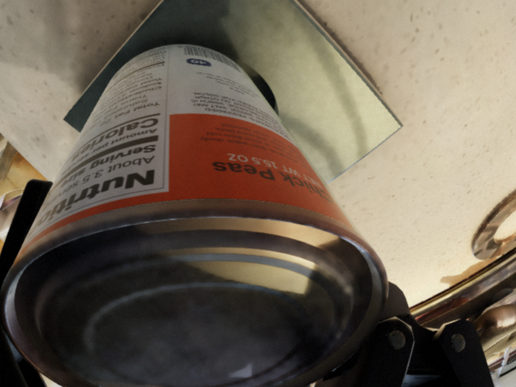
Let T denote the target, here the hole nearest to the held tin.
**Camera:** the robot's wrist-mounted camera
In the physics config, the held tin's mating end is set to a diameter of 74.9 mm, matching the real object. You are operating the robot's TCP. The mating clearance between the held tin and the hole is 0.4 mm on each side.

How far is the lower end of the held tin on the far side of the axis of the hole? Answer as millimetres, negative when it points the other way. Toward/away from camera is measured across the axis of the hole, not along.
-3.8
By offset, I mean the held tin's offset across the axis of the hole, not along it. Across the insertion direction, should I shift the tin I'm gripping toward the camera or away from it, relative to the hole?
I should shift it away from the camera.
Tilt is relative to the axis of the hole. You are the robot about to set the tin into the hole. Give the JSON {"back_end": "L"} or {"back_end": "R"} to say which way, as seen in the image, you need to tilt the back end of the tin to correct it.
{"back_end": "L"}
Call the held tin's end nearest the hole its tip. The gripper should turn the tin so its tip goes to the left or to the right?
So the tip goes to the right.
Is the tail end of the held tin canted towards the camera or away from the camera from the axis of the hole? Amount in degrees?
towards, 11.3 degrees
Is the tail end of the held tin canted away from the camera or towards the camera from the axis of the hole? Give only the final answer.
towards
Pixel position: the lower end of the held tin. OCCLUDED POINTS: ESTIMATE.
(181, 124)
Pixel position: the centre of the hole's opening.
(200, 123)
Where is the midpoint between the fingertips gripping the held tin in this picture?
(188, 191)
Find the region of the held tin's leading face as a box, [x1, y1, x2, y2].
[100, 43, 261, 192]
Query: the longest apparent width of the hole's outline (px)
155 px
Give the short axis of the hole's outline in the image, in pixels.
129 px
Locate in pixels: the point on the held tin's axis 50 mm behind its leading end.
(185, 186)
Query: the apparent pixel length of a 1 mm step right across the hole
2.1
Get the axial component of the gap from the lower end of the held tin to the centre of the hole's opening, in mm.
9.5 mm
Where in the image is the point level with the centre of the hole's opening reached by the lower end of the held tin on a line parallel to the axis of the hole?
(183, 113)
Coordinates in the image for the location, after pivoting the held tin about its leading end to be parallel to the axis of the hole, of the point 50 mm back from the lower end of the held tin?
(163, 205)
